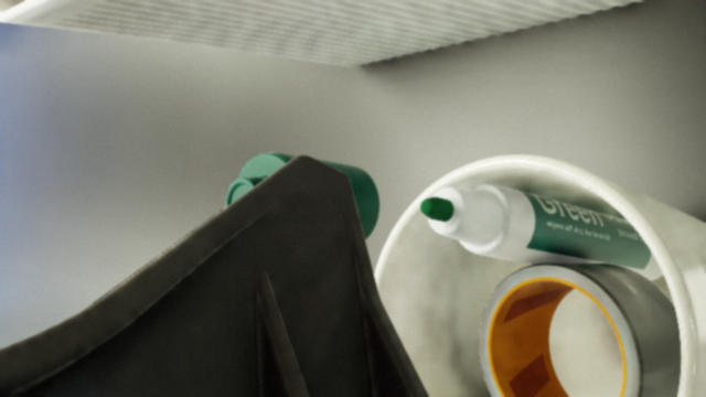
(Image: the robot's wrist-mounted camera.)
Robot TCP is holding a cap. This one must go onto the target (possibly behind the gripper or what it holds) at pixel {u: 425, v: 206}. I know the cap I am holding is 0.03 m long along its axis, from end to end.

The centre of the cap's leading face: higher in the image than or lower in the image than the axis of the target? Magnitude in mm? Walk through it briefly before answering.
Leading end at (350, 206), target at (425, 206)
Gap along the axis ≈ 17.8 mm
Pushed straight on, it lands at (403, 209)
Its miss has a component of 4.1 px toward the bottom of the picture
Scale that way ≈ 4.46 px/mm
Offset = 4.1 / 4.46 = 0.9 mm
Answer: 0.9 mm lower
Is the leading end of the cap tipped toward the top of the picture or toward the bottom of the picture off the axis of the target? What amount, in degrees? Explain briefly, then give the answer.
Leading end at (350, 206)
10 mm back along its center line: (316, 205)
If it were straight, that would be at (316, 204)
The difference has a component of 0.6 px toward the bottom of the picture
At about 5.0 px/mm, that's 0.6 / 5.0 = 0.1 mm
Its rear end leans asin(0.1 / 10) = 1° that way, so its leading end points toward the top of the picture
Answer: 1 deg up
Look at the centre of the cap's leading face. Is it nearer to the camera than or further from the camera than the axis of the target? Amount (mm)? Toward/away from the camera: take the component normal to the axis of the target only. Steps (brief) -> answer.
Leading end at (350, 206), target at (425, 206)
Gap along the axis ≈ 17.8 mm
Pushed straight on, it lands at (403, 209)
Its miss has a component of 22.0 px further from the camera
Scale that way ≈ 3.53 px/mm
Offset = 22.0 / 3.53 = 6.2 mm
Answer: 6.2 mm further
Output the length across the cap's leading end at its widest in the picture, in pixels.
82
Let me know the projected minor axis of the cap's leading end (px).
60
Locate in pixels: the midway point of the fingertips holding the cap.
(283, 191)
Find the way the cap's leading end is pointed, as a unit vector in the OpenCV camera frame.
[0.66, 0.04, 0.75]
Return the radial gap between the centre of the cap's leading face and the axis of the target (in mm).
6.3
